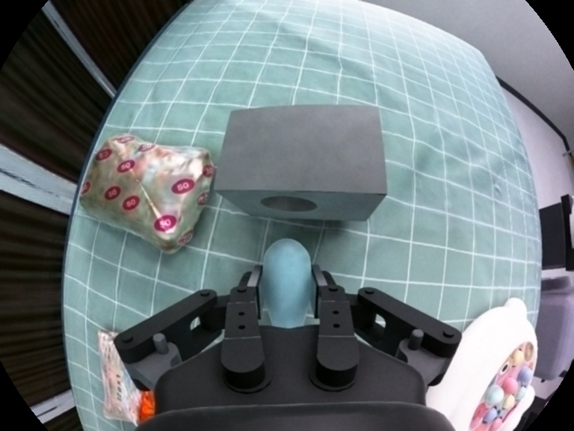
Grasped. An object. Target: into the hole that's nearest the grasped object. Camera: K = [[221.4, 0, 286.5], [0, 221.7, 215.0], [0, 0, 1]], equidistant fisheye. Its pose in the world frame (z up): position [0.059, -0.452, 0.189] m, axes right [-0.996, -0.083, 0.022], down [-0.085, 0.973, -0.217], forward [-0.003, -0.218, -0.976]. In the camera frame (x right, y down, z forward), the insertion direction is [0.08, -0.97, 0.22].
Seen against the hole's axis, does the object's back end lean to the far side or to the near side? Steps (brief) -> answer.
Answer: If it were straight, the object would be seen about 83° from end-on
It's seen about 86° from end-on
Its back end leans 86 - 83 = 3° to the far side, so its leading end points to the near side
Final answer: Far side

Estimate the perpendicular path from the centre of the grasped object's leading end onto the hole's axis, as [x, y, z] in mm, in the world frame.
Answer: [0.2, 0.0, 5.2]

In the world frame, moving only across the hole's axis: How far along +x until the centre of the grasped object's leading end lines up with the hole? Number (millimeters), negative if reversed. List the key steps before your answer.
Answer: Move right ≈ -0.1 mm, along [-1.00, 0.00, 0.01]
Move to the far side ≈ -5.2 mm, along [-0.01, 0.00, -1.00]
x: -0.1 × -1.0 + -5.2 × -0.01 = 0.2 mm
Final answer: +0.2

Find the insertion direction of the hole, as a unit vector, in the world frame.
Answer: [0.00, -1.00, 0.00]

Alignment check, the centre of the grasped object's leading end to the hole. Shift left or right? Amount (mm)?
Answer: Left, 0.1 mm

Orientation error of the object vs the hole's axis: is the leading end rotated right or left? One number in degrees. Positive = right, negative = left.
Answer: -6

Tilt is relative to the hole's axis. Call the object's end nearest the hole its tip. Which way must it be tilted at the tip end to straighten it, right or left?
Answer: right
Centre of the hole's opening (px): (288, 204)
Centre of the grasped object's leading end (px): (286, 238)
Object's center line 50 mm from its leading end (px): (287, 313)
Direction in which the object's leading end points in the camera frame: [-0.02, -0.99, 0.17]
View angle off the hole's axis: 75°
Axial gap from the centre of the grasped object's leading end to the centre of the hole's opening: 21.5 mm
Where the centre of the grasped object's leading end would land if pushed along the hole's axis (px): (288, 206)
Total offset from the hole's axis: 5.2 mm
